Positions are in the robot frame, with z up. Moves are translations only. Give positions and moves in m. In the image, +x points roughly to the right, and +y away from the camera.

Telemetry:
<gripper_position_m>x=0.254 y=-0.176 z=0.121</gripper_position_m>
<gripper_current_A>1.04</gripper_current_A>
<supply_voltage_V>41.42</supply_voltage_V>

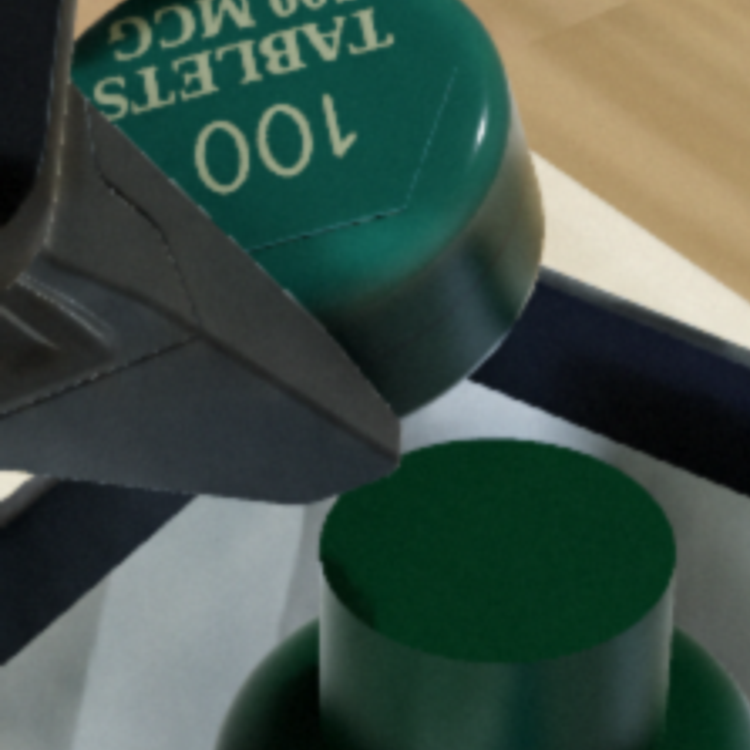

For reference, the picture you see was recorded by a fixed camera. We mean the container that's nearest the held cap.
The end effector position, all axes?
x=0.254 y=-0.176 z=0.121
